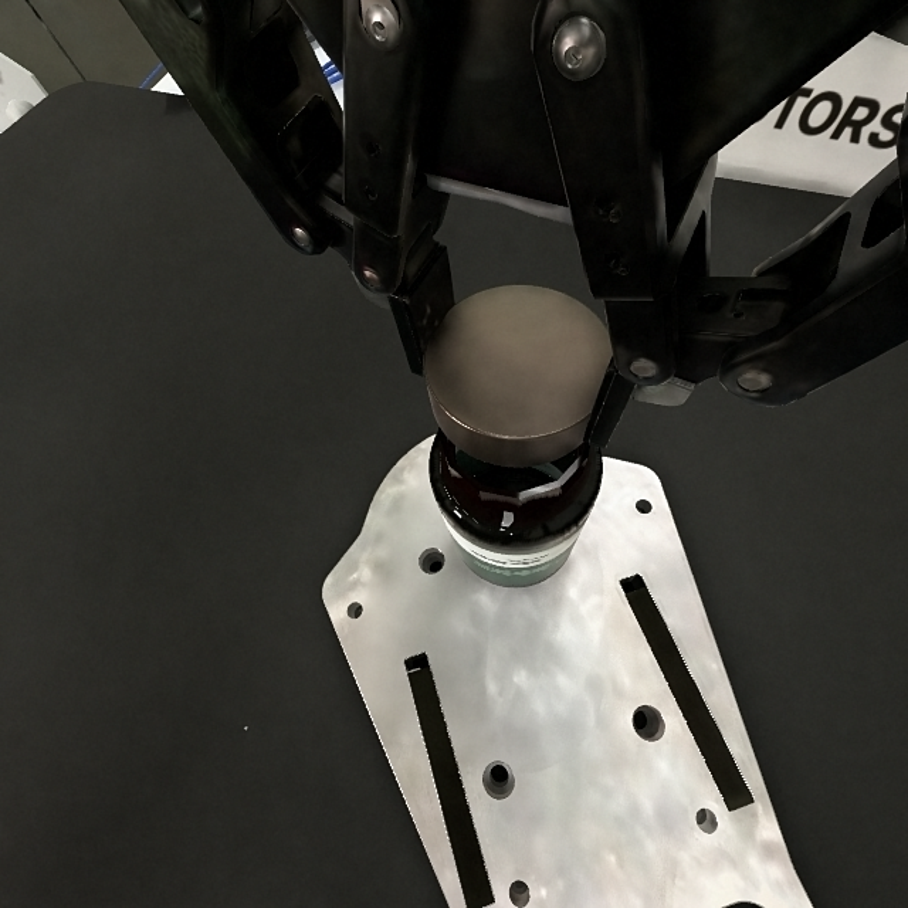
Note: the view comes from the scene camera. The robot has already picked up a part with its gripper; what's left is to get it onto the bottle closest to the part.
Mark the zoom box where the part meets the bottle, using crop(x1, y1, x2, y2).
crop(370, 220, 660, 510)
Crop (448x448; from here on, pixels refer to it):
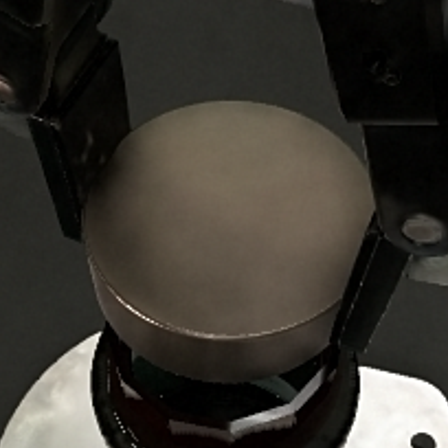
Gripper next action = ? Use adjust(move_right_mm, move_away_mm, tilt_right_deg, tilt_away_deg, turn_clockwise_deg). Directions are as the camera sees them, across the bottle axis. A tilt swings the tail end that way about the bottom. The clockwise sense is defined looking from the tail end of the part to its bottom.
adjust(-0.2, -11.3, -2, -1, 0)
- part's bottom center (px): (224, 263)
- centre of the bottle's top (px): (223, 318)
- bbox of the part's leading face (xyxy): [93, 160, 359, 383]
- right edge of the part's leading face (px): (360, 265)
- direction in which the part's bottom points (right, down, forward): [0.07, 0.44, 0.90]
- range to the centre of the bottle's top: 14.8 cm
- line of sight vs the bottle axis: 28.6°
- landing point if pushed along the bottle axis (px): (224, 270)
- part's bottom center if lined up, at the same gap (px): (223, 311)
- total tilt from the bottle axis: 2.1°
